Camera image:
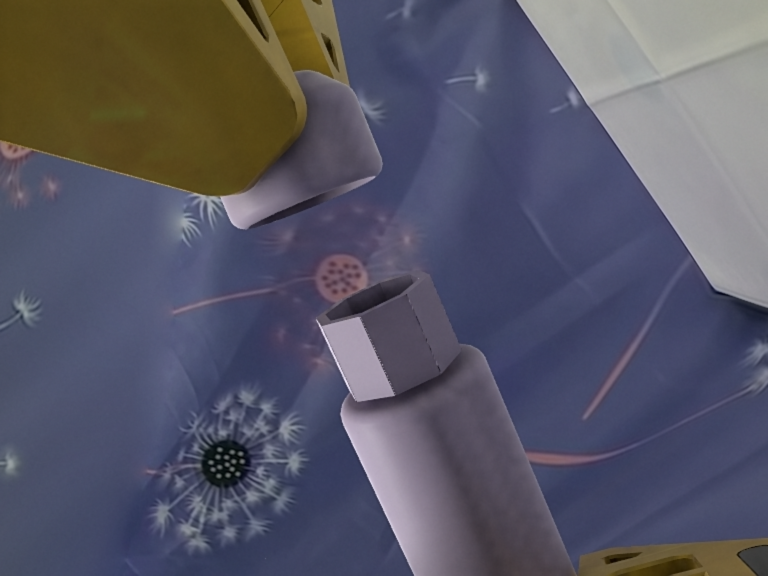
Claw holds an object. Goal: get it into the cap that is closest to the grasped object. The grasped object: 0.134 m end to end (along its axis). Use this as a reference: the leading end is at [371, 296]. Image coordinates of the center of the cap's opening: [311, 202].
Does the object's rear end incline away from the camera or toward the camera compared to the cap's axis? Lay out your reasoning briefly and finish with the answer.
If it were straight, the object would be seen about 95° from end-on
It's seen about 102° from end-on
Its rear end leans 102 - 95 = 7° away from the camera, so its leading end points toward the camera
=> Away
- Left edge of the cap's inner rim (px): [247, 228]
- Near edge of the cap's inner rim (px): [309, 198]
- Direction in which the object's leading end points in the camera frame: [-0.40, -0.90, -0.20]
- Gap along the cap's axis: 14.7 mm
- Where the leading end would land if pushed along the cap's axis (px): [329, 194]
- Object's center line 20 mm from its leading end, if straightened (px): [427, 432]
